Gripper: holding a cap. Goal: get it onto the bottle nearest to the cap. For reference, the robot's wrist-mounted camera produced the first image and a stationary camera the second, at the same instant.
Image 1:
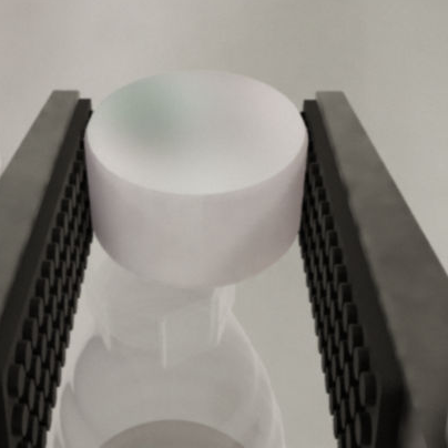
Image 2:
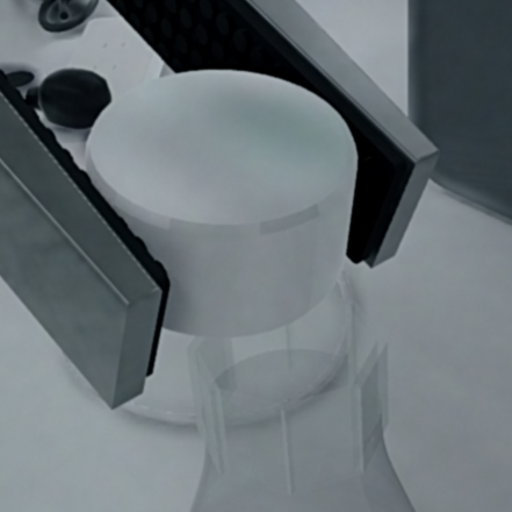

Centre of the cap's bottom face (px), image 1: (195, 221)
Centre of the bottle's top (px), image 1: (158, 256)
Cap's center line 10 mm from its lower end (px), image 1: (195, 171)
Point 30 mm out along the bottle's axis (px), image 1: (154, 138)
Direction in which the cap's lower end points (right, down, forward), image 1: [0.03, 0.79, 0.62]
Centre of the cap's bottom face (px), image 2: (218, 254)
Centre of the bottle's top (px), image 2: (285, 343)
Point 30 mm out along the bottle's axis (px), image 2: (270, 155)
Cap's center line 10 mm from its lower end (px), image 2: (220, 195)
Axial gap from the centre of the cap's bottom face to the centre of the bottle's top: 15.9 mm
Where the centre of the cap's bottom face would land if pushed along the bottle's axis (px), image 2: (228, 348)
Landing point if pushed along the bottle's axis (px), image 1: (194, 278)
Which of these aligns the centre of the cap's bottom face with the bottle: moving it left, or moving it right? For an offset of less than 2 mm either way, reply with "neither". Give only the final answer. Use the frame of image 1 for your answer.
Left
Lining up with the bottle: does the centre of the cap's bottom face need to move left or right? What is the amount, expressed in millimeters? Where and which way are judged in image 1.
6.3 mm left
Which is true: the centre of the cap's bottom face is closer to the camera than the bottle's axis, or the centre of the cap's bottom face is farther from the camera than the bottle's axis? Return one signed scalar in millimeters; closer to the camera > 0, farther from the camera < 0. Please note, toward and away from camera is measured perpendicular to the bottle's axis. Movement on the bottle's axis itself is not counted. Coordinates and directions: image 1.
4.9
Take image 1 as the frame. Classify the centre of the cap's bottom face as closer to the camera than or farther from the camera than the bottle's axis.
Closer
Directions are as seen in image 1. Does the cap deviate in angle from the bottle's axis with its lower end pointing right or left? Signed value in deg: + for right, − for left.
0
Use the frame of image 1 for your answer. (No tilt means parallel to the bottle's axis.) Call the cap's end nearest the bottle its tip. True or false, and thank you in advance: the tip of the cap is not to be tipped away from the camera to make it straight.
False
